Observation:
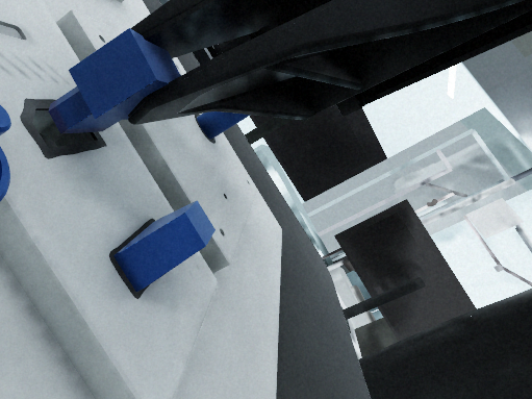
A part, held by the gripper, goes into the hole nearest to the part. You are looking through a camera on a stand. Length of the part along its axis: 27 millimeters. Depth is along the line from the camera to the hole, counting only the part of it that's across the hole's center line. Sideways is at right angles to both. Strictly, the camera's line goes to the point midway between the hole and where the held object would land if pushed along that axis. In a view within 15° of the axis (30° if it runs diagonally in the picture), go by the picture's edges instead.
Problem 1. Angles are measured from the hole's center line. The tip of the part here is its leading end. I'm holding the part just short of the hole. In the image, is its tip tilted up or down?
Up

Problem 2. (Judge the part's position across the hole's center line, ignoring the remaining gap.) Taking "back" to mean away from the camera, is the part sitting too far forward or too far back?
too far back
